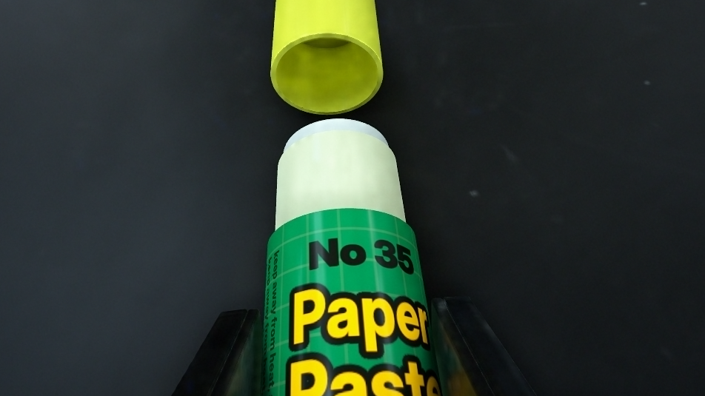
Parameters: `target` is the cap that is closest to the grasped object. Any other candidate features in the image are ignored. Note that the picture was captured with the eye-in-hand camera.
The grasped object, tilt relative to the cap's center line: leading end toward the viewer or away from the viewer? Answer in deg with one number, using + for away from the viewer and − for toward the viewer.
5
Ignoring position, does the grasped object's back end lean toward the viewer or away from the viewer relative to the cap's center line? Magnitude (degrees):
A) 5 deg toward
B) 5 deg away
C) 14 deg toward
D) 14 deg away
A
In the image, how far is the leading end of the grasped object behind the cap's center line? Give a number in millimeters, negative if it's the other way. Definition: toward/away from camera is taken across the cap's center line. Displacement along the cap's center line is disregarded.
-2.6
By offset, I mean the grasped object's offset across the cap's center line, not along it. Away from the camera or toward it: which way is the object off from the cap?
toward
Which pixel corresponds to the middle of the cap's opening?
[327, 78]
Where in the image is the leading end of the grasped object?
[336, 154]
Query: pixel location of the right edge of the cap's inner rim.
[378, 77]
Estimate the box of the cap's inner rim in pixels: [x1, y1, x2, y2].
[275, 38, 377, 111]
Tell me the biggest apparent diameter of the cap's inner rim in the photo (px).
102
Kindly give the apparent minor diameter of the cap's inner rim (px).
73
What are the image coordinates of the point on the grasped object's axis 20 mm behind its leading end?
[340, 227]
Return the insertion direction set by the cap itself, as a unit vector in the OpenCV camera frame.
[-0.04, -0.87, 0.49]
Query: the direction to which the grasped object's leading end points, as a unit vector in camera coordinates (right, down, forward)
[-0.06, -0.82, 0.57]
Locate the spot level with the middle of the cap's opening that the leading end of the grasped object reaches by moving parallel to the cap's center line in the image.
[333, 71]
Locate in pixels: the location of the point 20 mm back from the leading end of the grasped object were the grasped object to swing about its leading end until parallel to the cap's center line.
[339, 231]
